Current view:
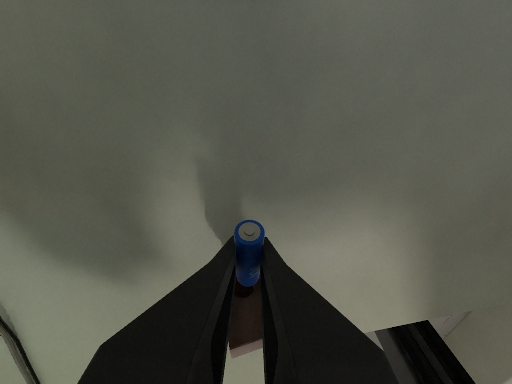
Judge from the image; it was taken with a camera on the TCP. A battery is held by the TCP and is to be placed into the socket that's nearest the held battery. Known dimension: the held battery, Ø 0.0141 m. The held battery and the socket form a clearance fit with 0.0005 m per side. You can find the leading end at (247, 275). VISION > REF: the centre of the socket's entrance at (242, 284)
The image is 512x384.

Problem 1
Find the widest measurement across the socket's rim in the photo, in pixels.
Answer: 25 px
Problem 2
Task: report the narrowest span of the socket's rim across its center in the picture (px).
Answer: 24 px
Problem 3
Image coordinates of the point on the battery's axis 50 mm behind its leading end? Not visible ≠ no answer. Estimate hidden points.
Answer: (249, 230)
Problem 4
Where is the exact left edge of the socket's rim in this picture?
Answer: (230, 284)
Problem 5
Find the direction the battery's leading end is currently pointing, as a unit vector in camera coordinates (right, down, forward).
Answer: [-0.04, 0.70, 0.72]
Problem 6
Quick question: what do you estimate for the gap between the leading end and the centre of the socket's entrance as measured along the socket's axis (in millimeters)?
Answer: 1.6 mm
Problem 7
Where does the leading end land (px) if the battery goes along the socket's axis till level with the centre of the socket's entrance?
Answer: (247, 276)
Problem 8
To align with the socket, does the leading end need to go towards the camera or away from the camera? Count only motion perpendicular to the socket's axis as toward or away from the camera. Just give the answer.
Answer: Towards
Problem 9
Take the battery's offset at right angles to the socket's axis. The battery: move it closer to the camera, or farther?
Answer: Closer
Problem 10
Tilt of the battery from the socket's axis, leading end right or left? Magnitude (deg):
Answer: 0 degrees
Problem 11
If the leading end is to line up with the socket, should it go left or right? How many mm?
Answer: Left, 3.0 mm
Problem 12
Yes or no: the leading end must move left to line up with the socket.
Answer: Yes
